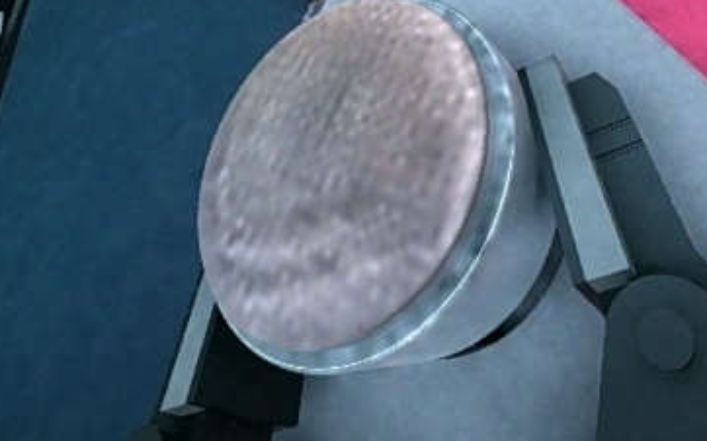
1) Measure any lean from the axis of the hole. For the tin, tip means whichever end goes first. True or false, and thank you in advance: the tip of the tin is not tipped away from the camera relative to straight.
True

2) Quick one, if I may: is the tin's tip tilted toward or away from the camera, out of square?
Toward

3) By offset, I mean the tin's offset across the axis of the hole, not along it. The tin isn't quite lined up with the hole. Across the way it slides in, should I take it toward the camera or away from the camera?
away

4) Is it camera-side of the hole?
Yes.

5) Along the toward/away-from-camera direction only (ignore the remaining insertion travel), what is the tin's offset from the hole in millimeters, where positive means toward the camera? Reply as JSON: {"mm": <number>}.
{"mm": 2.7}

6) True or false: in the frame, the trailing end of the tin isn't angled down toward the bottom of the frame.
True

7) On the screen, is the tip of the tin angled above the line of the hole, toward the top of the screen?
No

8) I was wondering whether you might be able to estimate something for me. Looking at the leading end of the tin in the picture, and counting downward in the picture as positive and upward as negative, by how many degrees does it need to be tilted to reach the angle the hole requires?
-4°
